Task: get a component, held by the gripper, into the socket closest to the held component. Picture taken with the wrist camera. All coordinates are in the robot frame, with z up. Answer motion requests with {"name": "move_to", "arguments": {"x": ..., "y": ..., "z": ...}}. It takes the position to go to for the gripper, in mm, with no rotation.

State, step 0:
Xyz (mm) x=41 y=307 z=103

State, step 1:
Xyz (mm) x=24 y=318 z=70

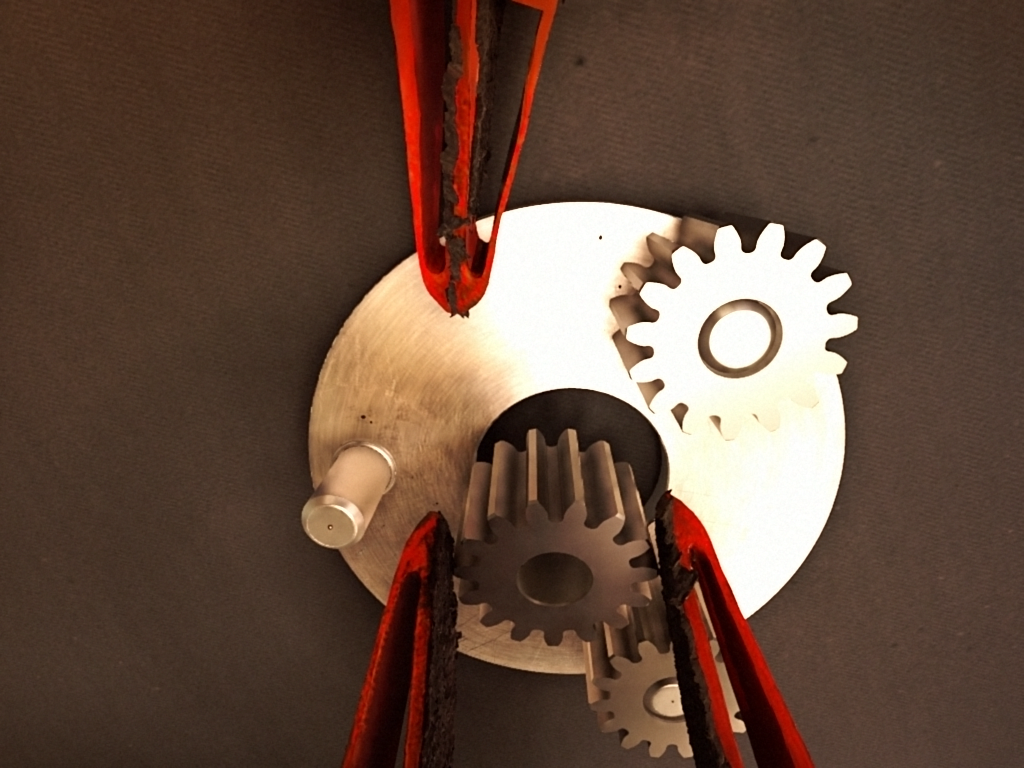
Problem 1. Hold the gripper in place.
{"name": "move_to", "arguments": {"x": 24, "y": 318, "z": 70}}
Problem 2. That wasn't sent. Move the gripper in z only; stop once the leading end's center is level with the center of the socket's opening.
{"name": "move_to", "arguments": {"x": 24, "y": 318, "z": 61}}
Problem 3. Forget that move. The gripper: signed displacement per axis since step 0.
x=-17 y=11 z=-33
